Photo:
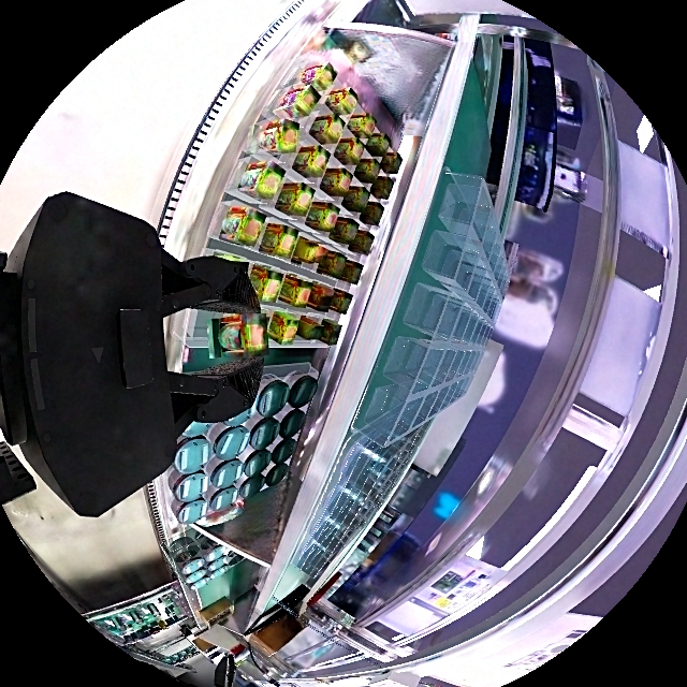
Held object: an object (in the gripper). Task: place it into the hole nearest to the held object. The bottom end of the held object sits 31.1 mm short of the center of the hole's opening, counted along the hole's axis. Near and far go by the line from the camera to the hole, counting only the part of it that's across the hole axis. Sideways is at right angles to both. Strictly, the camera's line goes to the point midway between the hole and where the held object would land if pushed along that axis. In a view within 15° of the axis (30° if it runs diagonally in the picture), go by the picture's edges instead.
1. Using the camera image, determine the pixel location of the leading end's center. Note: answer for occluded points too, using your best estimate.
[222, 337]
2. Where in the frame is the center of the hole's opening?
[213, 322]
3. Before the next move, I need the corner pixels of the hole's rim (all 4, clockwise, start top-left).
[200, 300], [234, 304], [225, 341], [191, 341]
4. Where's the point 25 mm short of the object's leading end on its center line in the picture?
[237, 336]
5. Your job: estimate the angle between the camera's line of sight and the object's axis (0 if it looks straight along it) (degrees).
31
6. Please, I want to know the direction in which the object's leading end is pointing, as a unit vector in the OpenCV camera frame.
[-0.84, 0.02, 0.53]
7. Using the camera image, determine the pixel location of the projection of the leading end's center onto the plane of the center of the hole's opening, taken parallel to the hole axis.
[207, 325]
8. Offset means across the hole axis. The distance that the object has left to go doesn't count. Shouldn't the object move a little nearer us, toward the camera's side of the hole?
No
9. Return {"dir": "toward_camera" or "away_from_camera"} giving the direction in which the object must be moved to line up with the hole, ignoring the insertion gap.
{"dir": "away_from_camera"}
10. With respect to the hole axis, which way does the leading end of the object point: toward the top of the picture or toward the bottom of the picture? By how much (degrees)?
20 degrees down
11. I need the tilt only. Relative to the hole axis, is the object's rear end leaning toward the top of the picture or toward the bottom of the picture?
Up
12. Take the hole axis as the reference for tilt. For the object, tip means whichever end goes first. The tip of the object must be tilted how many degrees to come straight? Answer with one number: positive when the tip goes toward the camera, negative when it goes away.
+13°
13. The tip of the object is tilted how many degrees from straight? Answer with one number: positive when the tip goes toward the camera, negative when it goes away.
-13°
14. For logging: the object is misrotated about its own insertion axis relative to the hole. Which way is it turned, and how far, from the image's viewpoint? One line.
counterclockwise 6 degrees
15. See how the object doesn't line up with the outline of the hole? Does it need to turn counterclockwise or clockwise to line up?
clockwise
